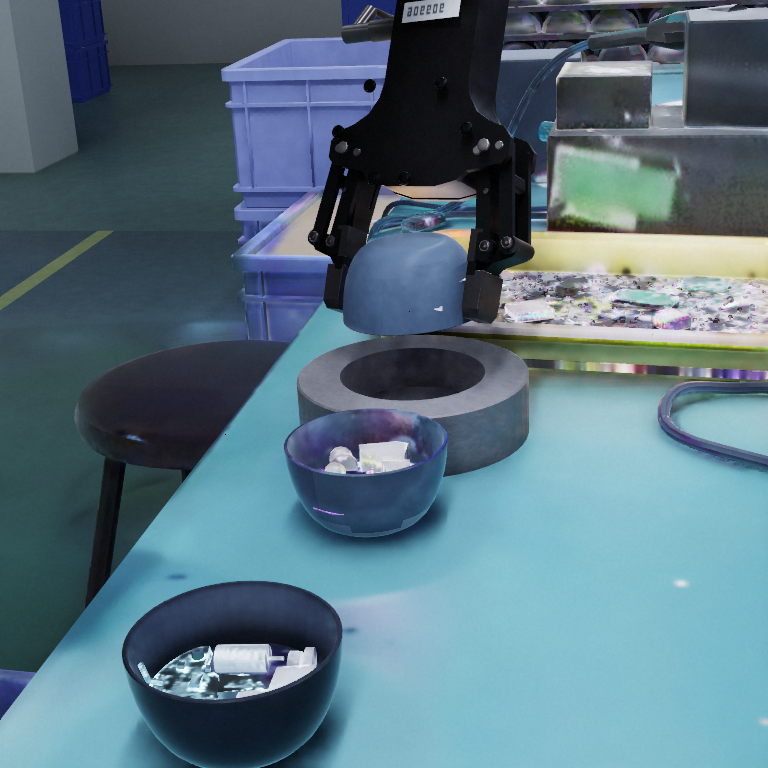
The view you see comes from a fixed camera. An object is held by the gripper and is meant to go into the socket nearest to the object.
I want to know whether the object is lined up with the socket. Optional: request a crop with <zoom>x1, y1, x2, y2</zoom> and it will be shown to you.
<zoom>280, 190, 530, 440</zoom>
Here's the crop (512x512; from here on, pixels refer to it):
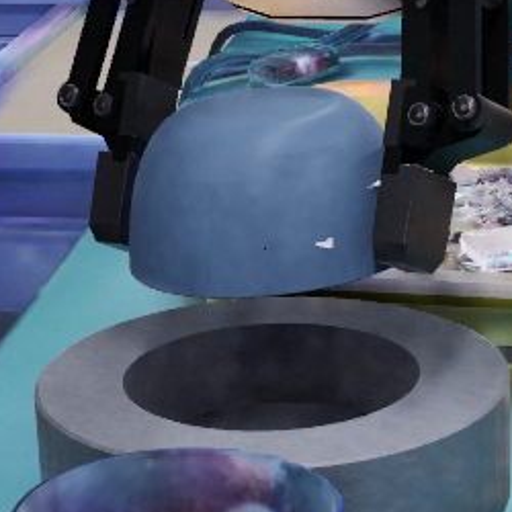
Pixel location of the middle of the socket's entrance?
(271, 374)
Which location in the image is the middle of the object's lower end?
(274, 253)
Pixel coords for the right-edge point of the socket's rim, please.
(420, 368)
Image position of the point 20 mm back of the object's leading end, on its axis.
(265, 162)
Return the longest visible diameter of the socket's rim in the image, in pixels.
297
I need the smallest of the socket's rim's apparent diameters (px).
107
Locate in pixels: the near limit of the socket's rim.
(273, 431)
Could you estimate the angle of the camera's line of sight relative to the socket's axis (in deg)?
68.9
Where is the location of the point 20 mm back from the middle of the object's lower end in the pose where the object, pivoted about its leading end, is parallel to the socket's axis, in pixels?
(271, 162)
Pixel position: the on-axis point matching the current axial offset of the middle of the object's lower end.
(266, 258)
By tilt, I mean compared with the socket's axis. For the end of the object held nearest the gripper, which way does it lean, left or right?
left
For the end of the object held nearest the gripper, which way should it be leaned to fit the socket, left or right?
right
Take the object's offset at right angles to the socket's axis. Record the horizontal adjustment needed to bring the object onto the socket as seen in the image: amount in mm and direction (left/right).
1.8 mm left
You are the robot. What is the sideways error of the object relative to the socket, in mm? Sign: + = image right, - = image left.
+1.8 mm
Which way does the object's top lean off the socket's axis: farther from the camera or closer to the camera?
Farther
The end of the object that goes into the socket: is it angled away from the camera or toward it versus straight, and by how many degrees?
Toward the camera, 2.1°
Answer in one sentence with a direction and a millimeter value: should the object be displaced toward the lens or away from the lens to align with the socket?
It should be displaced 3.5 mm toward the lens.
